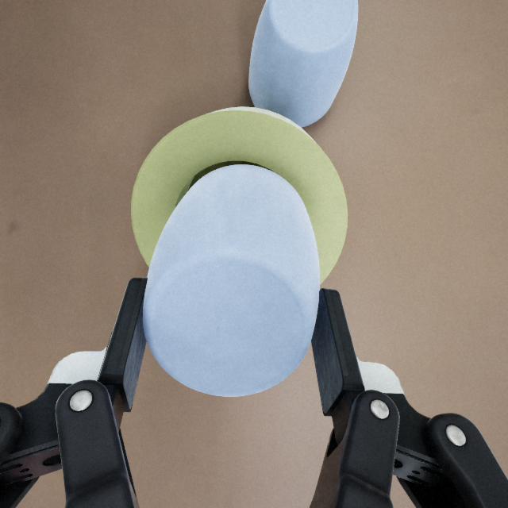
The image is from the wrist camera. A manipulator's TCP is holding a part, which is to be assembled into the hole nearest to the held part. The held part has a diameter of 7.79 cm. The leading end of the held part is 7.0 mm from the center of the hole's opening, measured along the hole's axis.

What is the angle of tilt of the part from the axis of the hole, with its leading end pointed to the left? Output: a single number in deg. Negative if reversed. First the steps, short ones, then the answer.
Leading end at (242,232)
50 mm back along its center line: (237,264)
If it were straight, that would be at (234,271)
The difference has a component of 1.3 px to the right
At about 2.19 px/mm, that's 1.3 / 2.19 = 0.6 mm
Its rear end leans asin(0.6 / 50) = 1° that way, so its leading end points to the left
Answer: 1
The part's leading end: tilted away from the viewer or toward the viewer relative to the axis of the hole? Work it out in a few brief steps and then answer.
Leading end at (242,232)
50 mm back along its center line: (237,264)
If it were straight, that would be at (234,271)
The difference has a component of 7.7 px toward the viewer
At about 1.95 px/mm, that's 7.7 / 1.95 = 3.9 mm
Its rear end leans asin(3.9 / 50) = 4° that way, so its leading end points away from the viewer
Answer: away
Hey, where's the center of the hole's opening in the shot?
(238,227)
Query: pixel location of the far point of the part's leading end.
(229,290)
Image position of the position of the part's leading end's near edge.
(257,166)
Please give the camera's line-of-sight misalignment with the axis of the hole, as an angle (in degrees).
21 degrees
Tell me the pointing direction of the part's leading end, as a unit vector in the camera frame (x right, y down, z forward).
[0.02, -0.35, 0.94]
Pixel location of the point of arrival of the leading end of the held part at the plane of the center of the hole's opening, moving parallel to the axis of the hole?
(243,228)
